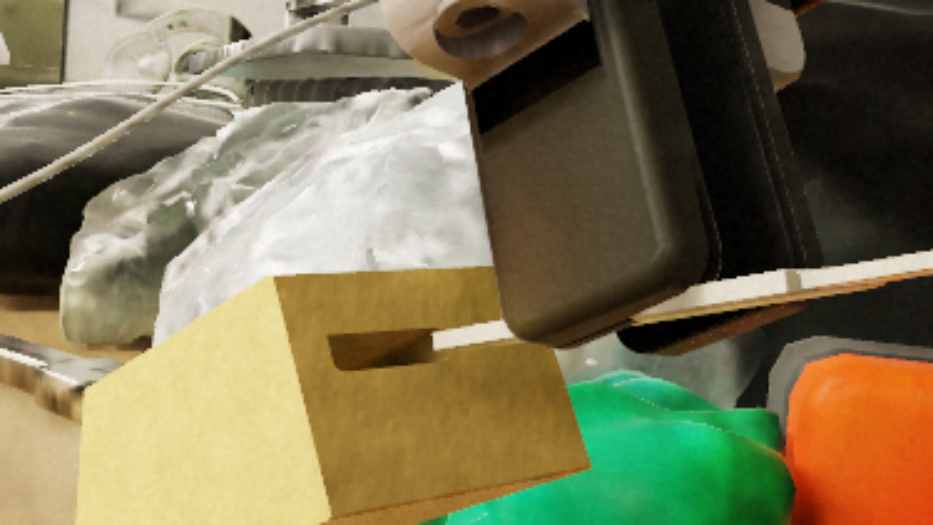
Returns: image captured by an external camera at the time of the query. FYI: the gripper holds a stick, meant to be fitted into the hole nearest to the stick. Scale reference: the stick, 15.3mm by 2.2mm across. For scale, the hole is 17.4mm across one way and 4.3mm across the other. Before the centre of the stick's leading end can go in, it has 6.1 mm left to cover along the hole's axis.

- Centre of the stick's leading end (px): (482, 337)
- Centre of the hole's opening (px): (390, 348)
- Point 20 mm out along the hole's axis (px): (514, 287)
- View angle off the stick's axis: 44 degrees
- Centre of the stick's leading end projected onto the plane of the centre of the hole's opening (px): (447, 354)
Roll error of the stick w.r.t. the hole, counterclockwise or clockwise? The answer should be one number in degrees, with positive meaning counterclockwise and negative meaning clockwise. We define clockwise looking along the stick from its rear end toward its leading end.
0
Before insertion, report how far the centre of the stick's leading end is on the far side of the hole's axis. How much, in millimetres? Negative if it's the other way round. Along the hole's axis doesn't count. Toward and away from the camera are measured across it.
8
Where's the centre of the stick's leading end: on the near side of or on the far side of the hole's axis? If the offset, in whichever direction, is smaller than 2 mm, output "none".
Far side
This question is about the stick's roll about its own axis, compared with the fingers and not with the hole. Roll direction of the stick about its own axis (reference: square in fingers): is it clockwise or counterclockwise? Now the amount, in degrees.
11 degrees counterclockwise
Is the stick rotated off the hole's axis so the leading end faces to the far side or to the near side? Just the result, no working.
Far side
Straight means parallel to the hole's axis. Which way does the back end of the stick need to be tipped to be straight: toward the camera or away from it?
The back end needs to be tipped away from the camera.
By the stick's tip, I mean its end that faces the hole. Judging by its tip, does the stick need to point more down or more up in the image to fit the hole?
down
